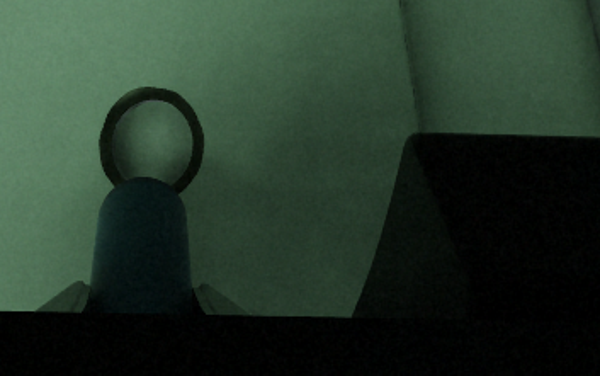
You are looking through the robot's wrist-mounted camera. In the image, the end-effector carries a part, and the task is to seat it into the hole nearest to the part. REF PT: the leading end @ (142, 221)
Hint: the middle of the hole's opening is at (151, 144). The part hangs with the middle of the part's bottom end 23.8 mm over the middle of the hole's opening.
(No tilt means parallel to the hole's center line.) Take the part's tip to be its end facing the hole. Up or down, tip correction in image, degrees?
Down 23°
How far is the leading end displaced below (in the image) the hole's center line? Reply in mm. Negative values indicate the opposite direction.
12.9
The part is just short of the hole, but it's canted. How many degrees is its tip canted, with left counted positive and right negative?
+5°
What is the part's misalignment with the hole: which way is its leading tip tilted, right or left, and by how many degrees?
Left, 5 degrees
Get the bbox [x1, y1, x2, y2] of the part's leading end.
[97, 175, 186, 268]
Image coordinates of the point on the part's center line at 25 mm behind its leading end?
(140, 304)
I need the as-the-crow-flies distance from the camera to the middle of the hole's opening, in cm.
21.4 cm
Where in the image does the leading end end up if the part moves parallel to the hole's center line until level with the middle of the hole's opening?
(153, 215)
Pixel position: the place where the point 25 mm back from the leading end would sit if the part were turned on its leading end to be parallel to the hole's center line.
(127, 230)
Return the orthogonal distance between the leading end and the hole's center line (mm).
12.9 mm
